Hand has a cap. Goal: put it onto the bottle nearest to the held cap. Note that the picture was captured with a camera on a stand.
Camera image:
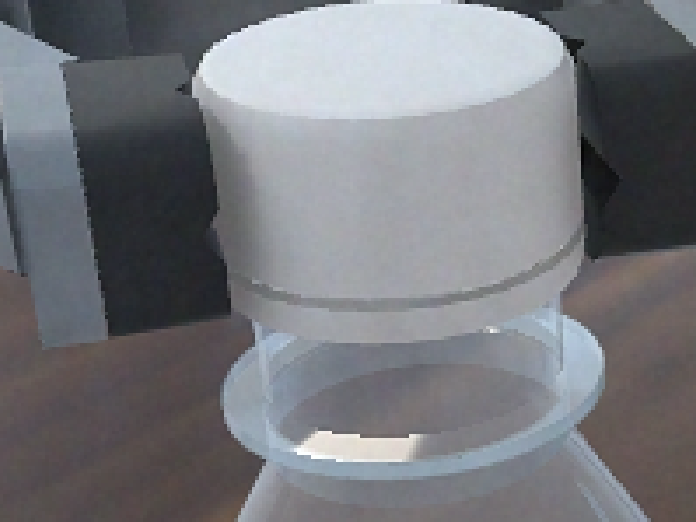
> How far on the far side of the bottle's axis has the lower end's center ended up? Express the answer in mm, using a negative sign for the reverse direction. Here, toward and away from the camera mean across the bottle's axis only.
0.1
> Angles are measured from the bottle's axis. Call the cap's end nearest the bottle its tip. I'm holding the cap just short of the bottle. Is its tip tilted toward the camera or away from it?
Away from the camera.
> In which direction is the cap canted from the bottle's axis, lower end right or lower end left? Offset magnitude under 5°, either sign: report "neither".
neither
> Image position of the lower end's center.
(400, 259)
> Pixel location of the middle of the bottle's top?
(413, 364)
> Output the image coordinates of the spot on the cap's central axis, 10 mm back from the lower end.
(391, 148)
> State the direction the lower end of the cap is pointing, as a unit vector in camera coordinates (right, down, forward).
[0.02, 0.87, 0.49]
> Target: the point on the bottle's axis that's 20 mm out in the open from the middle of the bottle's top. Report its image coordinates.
(390, 146)
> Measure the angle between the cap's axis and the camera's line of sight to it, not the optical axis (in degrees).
65.2
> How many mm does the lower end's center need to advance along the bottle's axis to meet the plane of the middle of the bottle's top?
9.9 mm
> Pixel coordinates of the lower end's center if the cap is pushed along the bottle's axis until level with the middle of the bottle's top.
(411, 363)
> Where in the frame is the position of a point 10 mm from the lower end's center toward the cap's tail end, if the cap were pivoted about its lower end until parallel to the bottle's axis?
(388, 147)
